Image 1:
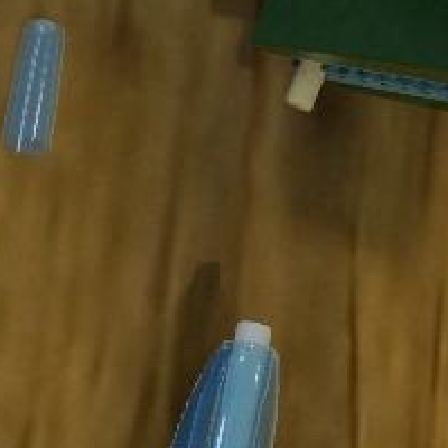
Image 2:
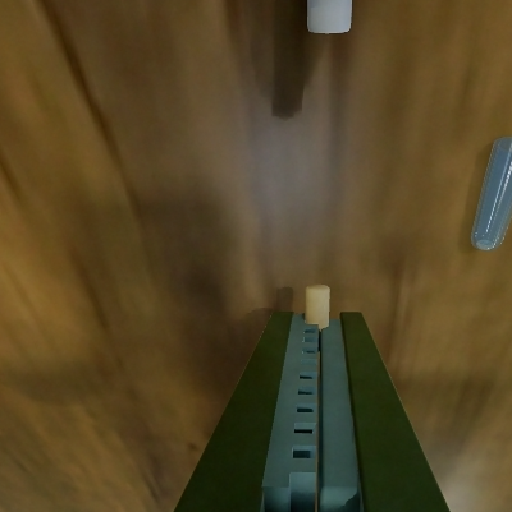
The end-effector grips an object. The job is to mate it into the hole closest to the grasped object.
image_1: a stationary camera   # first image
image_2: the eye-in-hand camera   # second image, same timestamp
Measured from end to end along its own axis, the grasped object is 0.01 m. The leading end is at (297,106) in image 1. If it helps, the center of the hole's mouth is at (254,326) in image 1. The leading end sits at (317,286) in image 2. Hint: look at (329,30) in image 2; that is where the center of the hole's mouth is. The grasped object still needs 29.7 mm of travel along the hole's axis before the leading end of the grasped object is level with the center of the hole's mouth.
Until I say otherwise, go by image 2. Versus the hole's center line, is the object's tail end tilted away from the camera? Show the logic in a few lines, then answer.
Leading end at (317,286)
10 mm back along its center line: (316,351)
If it were straight, that would be at (316,342)
The difference has a component of 11.8 px toward the camera
At about 3.91 px/mm, that's 11.8 / 3.91 = 3.0 mm
Its tail end leans asin(3.0 / 10) = 17° that way, so its leading end points away from the camera
Answer: No
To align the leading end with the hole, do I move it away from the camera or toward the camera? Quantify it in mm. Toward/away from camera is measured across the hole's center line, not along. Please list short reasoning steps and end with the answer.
Image 2: leading end at (317,286), hole at (329,30)
Image 1: leading end at (297,106), hole at (254,326)
Let g be the gap along the axis, d the offset away from image 2's camera, and s the offset to the right in image 2
s ≈ -0.8 mm
In image 2 it looks 29.4 mm out along the axis: 0.99 g - 0.12 d = 29.4
In image 1 it looks 0.1 mm across the axis (right is positive): -0.64 d - 0.77 s = 0.1
Solving: g = 29.8 mm, d = 0.8 mm
Answer: Toward, 0.8 mm
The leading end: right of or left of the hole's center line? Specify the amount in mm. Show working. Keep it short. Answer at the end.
Leading end at (317,286), hole at (329,30)
Gap along the axis ≈ 29.7 mm
Pushed straight in, it lands at (320,29)
Its miss has a component of 8.2 px left
Scale that way ≈ 9.91 px/mm
Offset = 8.2 / 9.91 = 0.8 mm
Answer: Left, 0.8 mm
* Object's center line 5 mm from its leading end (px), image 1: (312,69)
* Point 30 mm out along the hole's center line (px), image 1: (297,100)
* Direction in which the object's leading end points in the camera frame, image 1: [-0.38, 0.93, 0.03]
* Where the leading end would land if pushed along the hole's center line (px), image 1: (254,329)
